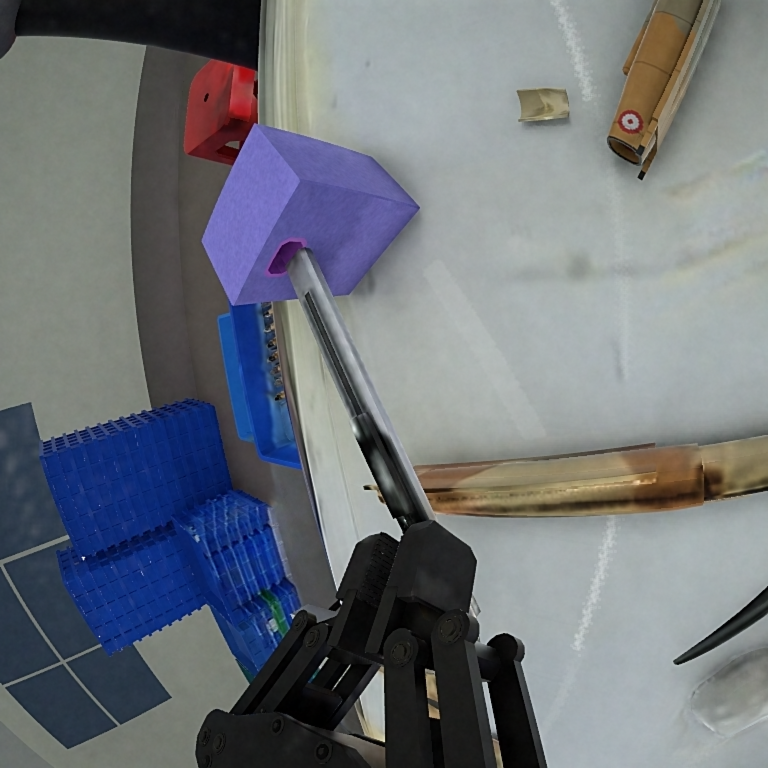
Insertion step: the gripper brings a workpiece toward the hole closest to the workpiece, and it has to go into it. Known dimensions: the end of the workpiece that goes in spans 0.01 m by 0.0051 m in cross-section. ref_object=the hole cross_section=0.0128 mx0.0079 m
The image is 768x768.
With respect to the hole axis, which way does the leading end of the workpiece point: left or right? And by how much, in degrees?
Right, 7.9 degrees
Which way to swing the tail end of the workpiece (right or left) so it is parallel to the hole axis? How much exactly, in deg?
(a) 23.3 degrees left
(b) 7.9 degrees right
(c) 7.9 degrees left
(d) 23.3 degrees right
b
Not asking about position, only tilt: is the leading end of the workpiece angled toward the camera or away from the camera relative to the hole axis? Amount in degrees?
Toward, 0.5 degrees
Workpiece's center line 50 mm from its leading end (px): (366, 413)
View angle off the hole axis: 54.1 degrees
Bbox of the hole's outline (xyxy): [268, 241, 303, 273]
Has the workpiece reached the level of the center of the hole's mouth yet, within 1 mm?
Yes
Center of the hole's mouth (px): (285, 258)
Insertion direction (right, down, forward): [-0.54, -0.82, 0.20]
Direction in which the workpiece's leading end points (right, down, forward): [-0.42, -0.89, 0.19]
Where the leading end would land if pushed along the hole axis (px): (297, 257)
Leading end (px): (298, 258)
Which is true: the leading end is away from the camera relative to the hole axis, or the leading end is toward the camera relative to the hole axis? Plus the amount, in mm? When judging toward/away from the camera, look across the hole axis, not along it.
Away, 3.0 mm
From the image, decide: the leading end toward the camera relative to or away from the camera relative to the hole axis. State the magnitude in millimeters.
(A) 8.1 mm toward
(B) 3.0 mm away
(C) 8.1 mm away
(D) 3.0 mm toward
B
